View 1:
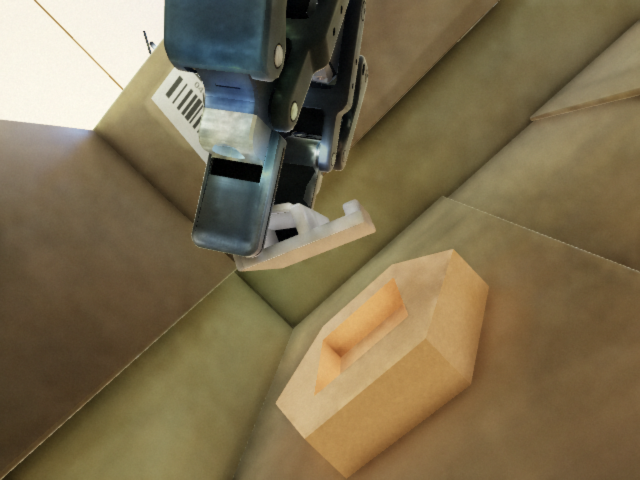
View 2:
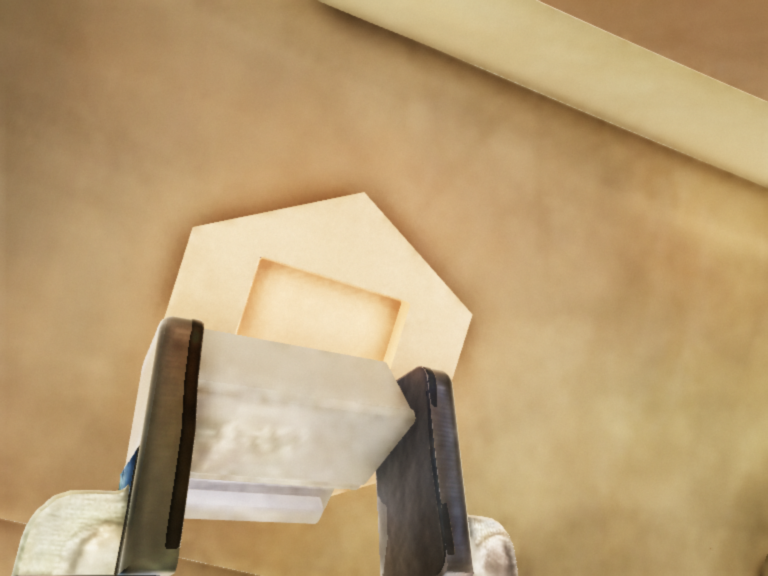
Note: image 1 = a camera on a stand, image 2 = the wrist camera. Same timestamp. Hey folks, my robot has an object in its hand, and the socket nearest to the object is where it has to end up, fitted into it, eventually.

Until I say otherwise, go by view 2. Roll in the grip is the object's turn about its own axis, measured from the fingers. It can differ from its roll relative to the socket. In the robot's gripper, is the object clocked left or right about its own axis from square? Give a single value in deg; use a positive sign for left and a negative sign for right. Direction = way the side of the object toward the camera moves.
+1
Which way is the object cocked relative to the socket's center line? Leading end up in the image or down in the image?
up
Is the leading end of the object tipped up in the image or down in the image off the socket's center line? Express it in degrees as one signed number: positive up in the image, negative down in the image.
+25
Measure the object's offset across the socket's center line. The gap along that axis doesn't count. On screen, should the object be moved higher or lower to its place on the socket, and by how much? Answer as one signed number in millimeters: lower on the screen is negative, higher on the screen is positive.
+9.0 mm
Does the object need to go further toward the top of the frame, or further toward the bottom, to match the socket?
Further toward the top
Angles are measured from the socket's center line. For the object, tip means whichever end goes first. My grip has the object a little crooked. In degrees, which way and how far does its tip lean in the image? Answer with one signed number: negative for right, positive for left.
8°
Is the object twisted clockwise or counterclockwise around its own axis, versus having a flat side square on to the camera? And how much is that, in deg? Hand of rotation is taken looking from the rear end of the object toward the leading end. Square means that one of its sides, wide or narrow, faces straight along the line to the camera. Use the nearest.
clockwise, 26 degrees
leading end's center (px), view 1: x=315, y=249
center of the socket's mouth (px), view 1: x=358, y=329
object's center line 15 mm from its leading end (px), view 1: x=301, y=210
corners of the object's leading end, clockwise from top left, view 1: x=237, y=272, x=365, y=221, x=376, y=231, x=281, y=268
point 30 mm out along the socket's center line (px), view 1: x=304, y=275
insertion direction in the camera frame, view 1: [0.70, 0.71, 0.08]
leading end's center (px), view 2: x=263, y=423
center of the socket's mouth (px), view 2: x=314, y=354
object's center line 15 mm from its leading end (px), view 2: x=273, y=474
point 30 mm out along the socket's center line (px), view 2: x=322, y=375
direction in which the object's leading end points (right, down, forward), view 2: [-0.30, -0.47, 0.83]
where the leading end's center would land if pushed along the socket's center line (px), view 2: x=266, y=387
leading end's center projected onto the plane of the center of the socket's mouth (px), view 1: x=384, y=318
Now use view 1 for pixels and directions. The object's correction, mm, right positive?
-9.7 mm
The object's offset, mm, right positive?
9.7 mm
